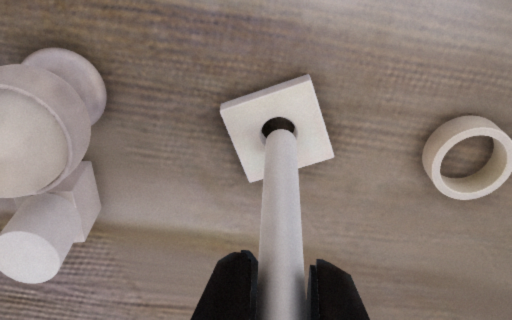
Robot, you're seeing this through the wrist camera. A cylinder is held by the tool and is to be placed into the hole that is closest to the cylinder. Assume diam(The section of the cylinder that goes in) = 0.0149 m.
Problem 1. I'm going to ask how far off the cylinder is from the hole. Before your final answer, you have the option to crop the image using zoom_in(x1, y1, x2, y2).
zoom_in(220, 90, 350, 220)
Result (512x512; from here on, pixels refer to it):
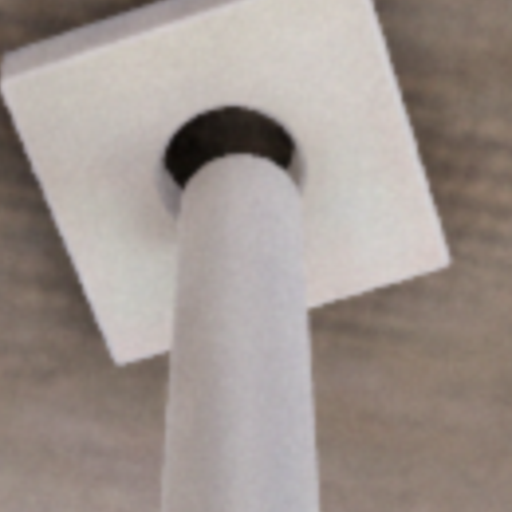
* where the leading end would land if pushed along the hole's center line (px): (238, 196)
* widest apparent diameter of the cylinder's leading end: 121 px
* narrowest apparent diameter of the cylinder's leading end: 107 px
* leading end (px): (240, 208)
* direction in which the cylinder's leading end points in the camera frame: [0.03, -0.49, 0.87]
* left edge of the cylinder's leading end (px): (180, 214)
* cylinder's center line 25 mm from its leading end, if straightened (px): (252, 309)
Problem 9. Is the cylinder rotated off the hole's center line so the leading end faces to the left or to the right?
right
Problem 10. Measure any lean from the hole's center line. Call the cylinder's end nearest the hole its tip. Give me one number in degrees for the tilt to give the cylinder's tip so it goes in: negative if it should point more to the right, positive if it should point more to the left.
+2°
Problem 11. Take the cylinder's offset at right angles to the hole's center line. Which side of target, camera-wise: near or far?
Far.
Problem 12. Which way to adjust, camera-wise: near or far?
Near.
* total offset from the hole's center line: 3.4 mm
